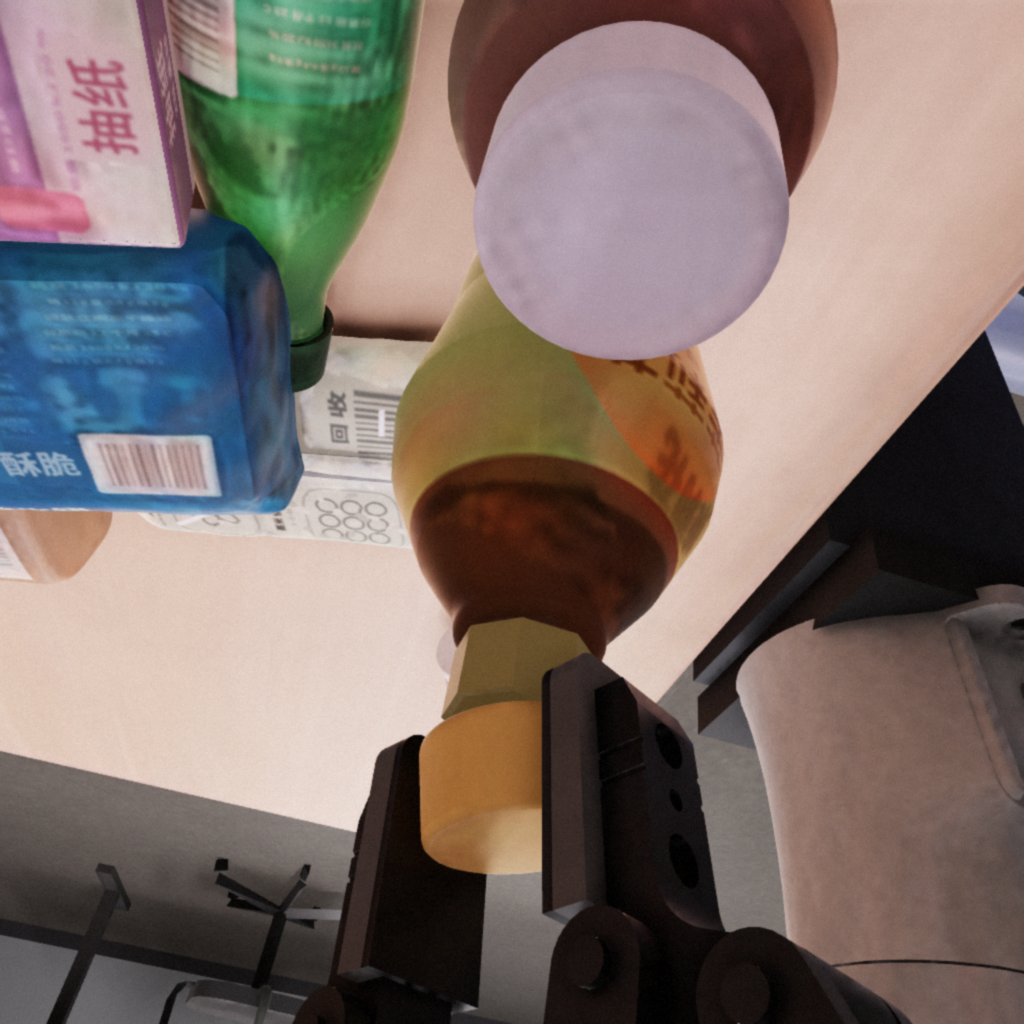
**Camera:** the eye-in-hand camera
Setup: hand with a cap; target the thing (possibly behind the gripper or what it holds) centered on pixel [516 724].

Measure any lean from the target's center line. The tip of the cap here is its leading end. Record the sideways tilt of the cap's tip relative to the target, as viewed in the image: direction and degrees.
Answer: Left, 12°
